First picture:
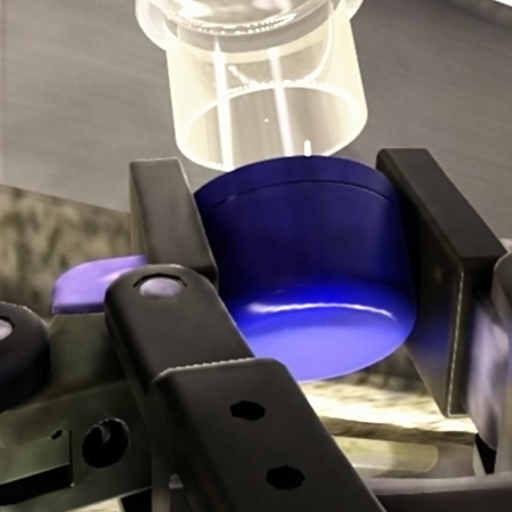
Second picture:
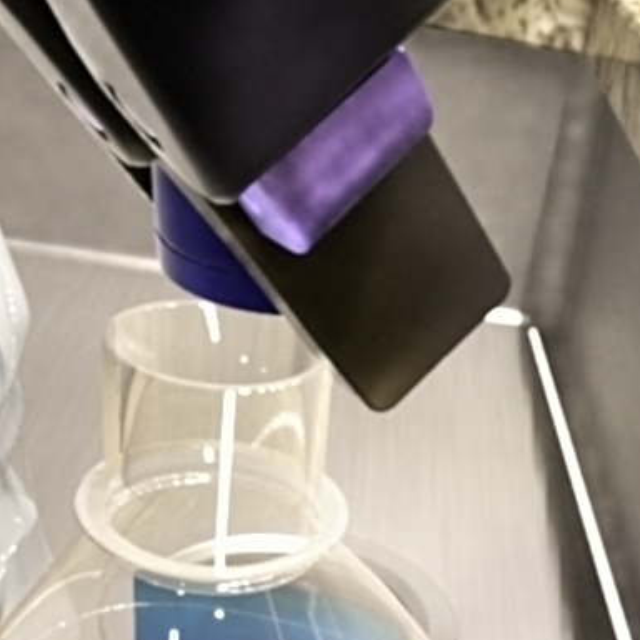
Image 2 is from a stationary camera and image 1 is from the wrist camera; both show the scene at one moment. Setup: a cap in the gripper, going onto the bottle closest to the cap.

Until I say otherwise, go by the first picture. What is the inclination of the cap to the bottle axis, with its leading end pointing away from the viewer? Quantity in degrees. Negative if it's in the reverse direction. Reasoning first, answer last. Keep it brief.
Leading end at x=284, y=213
10 mm back along its center line: x=295, y=278
If it were straight, that would be at x=295, y=281
The difference has a component of 2.6 px toward the viewer
At about 2.68 px/mm, that's 2.6 / 2.68 = 1.0 mm
Its tail end leans asin(1.0 / 10) = 6° that way, so its leading end points away from the viewer
=> +6
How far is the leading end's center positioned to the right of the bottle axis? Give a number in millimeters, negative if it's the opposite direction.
+0.1
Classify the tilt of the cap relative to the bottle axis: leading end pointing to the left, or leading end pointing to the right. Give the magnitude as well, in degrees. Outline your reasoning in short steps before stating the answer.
Leading end at x=284, y=213
10 mm back along its center line: x=295, y=278
If it were straight, that would be at x=295, y=281
The difference has a component of 1.0 px to the right
At about 7.61 px/mm, that's 1.0 / 7.61 = 0.1 mm
Its tail end leans asin(0.1 / 10) = 1° that way, so its leading end points to the left
=> left, 1°
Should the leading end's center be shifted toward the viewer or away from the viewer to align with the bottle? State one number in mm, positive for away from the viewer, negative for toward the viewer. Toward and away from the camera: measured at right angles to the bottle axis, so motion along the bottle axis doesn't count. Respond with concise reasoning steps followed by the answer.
The first picture: leading end at x=284, y=213, bottle at x=270, y=128
The second picture: leading end at x=294, y=261, bottle at x=219, y=343
Let g be the gap along the axis, d the offset away from the first picture's camera, and s the offset to the right in the first picture
s ≈ 0.1 mm
In the first picture it looks 11.8 mm out along the axis: 0.88 g + 0.47 d = 11.8
In the second picture it looks 8.0 mm across the axis (right is positive): 0.78 d - 0.62 s = 8.0
Solving: g = 7.9 mm, d = 10.3 mm
=> -10.3
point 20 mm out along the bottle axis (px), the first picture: x=292, y=268
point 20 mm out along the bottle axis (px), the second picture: x=225, y=160
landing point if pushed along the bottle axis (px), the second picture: x=290, y=327
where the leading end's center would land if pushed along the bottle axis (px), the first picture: x=277, y=162
